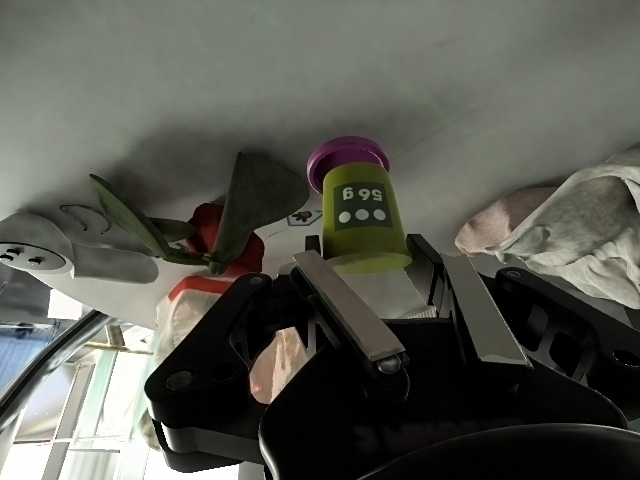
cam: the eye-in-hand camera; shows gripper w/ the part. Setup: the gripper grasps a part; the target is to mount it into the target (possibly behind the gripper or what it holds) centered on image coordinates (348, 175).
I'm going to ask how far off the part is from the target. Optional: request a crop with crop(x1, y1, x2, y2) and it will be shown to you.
crop(230, 40, 490, 300)
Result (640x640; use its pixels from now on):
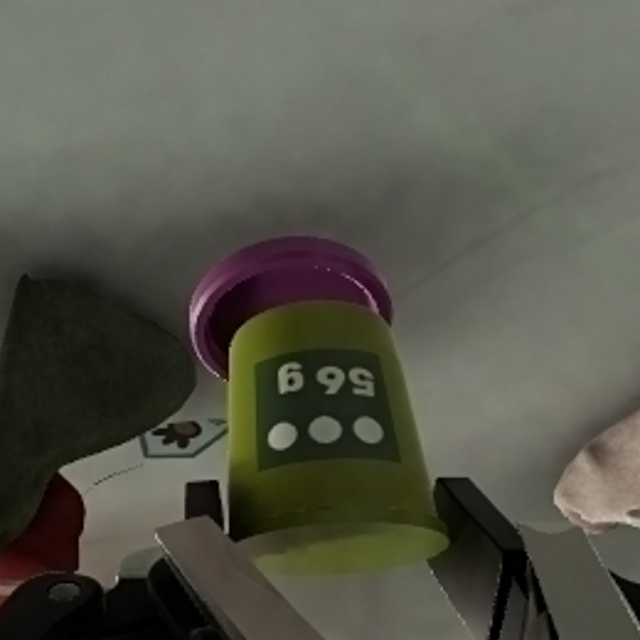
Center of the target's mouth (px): x=291, y=333
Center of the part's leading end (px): x=310, y=342
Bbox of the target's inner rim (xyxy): [206, 267, 377, 387]
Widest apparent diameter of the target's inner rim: 172 px
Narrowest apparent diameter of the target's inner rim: 118 px
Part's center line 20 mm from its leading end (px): x=316, y=423
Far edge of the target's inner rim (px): x=298, y=386
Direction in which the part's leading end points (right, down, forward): [-0.03, -0.95, 0.31]
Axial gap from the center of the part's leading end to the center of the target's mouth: 12.4 mm
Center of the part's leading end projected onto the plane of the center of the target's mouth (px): x=305, y=302
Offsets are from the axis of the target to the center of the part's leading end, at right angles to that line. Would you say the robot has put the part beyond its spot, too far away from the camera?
No
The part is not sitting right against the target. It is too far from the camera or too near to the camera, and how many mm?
Too near to the camera, by 9.9 mm.
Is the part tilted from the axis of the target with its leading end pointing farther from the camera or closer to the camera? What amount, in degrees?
13° closer
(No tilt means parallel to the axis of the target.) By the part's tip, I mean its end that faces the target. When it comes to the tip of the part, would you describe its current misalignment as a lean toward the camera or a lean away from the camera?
Toward
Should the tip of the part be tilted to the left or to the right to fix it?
The tip should be tilted to the left.
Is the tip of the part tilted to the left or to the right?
The tip is tilted to the right.
